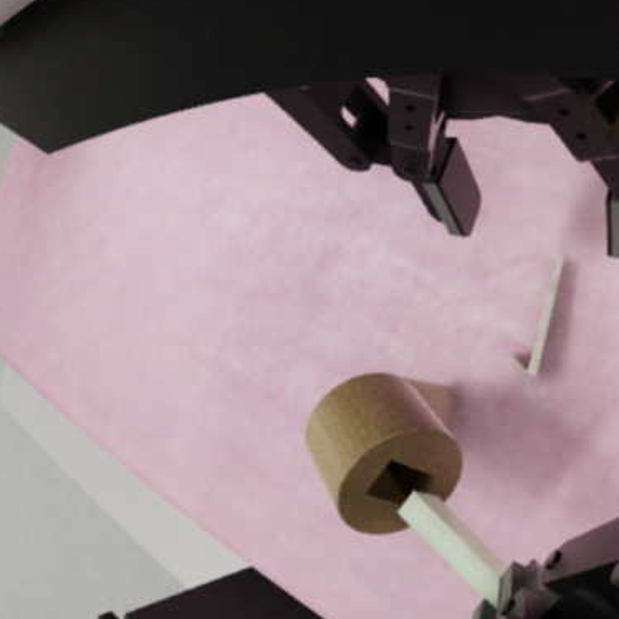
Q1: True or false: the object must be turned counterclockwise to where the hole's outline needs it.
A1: True
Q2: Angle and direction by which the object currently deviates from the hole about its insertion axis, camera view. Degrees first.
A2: 5° clockwise
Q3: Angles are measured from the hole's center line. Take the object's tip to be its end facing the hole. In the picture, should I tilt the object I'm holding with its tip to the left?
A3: No
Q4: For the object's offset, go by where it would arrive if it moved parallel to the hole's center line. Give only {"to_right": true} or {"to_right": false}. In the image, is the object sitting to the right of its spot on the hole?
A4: {"to_right": true}
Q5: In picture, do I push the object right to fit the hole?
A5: No
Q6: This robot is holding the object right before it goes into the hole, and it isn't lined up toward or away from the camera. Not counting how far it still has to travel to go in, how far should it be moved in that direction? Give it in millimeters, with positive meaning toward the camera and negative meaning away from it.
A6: +6 mm
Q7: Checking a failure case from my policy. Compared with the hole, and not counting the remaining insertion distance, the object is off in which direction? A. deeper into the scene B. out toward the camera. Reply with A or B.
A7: A
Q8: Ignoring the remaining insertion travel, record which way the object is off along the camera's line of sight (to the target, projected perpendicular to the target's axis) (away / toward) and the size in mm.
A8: Away, 6 mm
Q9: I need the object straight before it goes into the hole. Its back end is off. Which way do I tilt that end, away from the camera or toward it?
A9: Toward the camera.
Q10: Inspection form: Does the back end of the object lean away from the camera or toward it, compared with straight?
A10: The back end leans 13° away from the camera.
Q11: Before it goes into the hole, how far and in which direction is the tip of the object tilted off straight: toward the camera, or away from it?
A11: 13° toward the camera
